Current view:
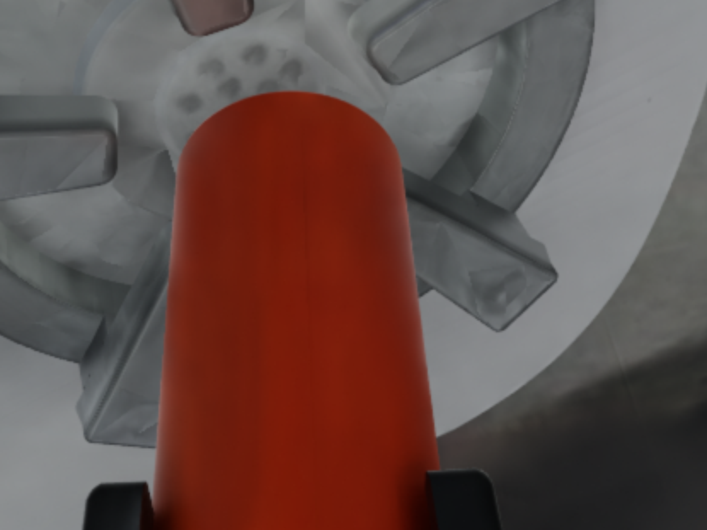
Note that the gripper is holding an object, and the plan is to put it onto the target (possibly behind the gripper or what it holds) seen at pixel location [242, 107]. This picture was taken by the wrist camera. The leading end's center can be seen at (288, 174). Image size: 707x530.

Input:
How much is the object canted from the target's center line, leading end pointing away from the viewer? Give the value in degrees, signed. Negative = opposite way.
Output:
-1

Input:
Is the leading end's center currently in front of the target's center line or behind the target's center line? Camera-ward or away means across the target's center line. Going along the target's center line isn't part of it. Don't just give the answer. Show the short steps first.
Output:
Leading end at (288, 174), target at (242, 107)
Gap along the axis ≈ 19.3 mm
Pushed straight on, it lands at (262, 108)
Its miss has a component of 7.8 px away from the viewer
Scale that way ≈ 4.67 px/mm
Offset = 7.8 / 4.67 = 1.7 mm
Answer: Behind

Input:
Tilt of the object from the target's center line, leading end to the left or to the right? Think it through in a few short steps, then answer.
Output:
Leading end at (288, 174)
50 mm back along its center line: (296, 439)
If it were straight, that would be at (384, 411)
The difference has a component of 93.0 px to the left
At about 7.92 px/mm, that's 93.0 / 7.92 = 11.7 mm
Its rear end leans asin(11.7 / 50) = 14° that way, so its leading end points to the right
Answer: Right

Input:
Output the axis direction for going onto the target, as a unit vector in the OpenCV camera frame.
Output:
[-0.22, -0.56, 0.80]

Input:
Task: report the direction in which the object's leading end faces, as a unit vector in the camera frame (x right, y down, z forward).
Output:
[0.00, -0.64, 0.77]
